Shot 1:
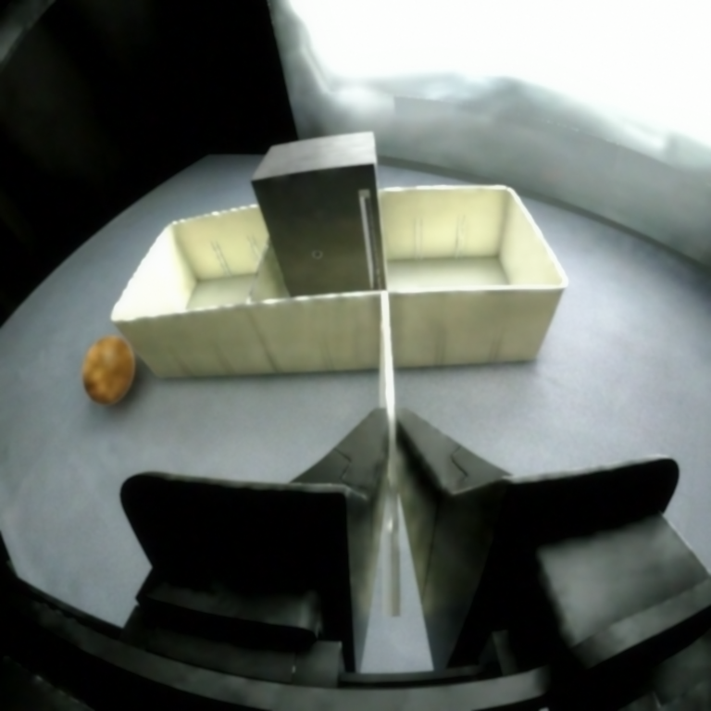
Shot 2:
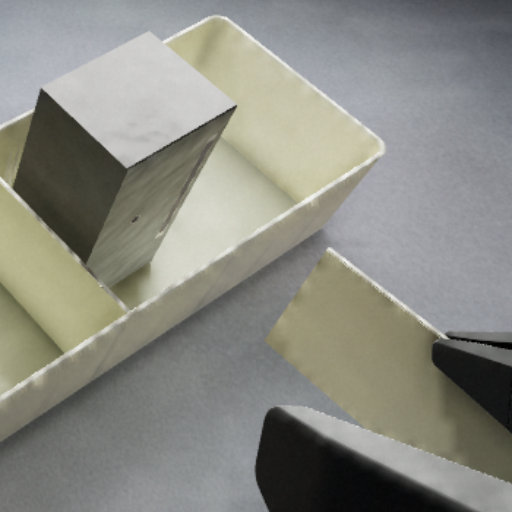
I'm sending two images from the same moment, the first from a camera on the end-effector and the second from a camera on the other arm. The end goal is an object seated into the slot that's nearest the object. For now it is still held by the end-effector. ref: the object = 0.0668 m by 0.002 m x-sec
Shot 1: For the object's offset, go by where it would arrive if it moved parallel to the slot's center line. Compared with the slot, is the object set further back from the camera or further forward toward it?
Further back
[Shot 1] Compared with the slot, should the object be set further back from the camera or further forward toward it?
Further forward
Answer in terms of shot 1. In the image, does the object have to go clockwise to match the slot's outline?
No.
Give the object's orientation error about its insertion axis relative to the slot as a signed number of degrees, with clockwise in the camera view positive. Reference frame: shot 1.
5.0°
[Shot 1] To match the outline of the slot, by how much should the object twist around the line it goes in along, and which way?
Anticlockwise, 5.0°.
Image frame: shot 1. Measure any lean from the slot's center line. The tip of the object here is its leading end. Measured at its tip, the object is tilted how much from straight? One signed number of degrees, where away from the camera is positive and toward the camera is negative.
+4.7°
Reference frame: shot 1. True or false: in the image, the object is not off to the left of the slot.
True
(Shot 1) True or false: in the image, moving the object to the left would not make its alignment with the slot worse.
True
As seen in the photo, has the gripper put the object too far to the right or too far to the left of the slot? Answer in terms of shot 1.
It has put it too far to the right.
